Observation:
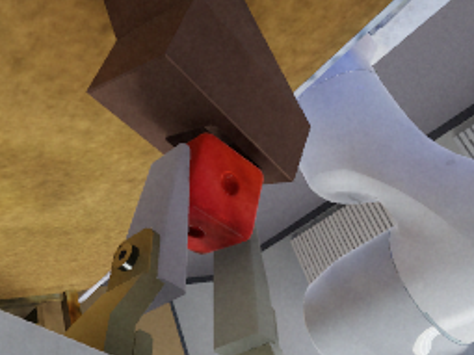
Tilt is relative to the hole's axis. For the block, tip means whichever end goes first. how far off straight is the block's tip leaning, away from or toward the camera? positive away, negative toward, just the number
+9°
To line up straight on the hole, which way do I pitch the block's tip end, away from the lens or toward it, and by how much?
Toward the lens, 9°
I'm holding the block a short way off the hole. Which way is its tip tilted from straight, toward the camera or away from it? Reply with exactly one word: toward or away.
away
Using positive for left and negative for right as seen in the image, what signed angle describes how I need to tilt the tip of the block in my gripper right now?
-5°
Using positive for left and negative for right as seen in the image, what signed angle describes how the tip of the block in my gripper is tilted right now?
5°
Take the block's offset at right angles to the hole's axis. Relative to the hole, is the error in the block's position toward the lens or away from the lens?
Toward the lens
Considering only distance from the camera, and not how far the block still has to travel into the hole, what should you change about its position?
Move it farther from the camera
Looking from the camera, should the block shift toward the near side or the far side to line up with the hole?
Far side
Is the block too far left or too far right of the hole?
right
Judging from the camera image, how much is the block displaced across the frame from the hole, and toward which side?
1.8 mm toward the right
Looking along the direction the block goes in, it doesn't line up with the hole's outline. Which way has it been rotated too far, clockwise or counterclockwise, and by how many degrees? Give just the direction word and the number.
counterclockwise 9
